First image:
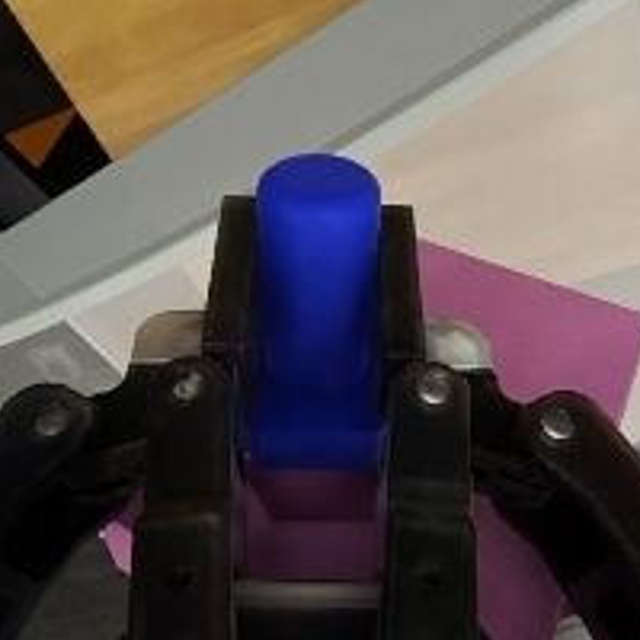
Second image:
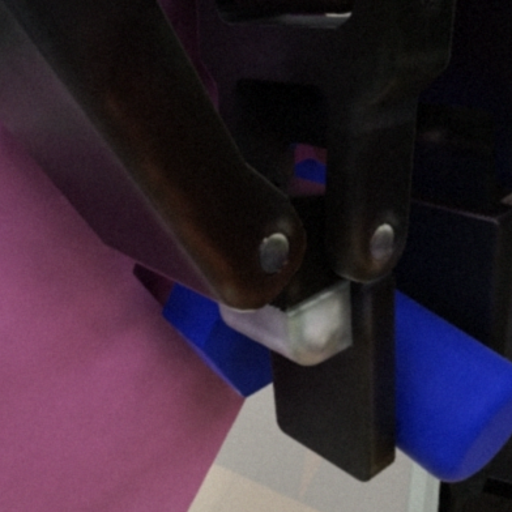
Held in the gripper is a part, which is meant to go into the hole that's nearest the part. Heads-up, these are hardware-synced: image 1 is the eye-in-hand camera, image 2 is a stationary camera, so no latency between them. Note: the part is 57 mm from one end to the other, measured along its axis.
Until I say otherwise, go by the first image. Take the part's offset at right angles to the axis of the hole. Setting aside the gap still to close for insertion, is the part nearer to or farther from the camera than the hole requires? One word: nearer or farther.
farther

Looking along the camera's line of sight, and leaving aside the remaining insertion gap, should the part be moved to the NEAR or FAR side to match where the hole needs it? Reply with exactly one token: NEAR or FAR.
NEAR

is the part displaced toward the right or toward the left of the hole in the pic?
toward the left
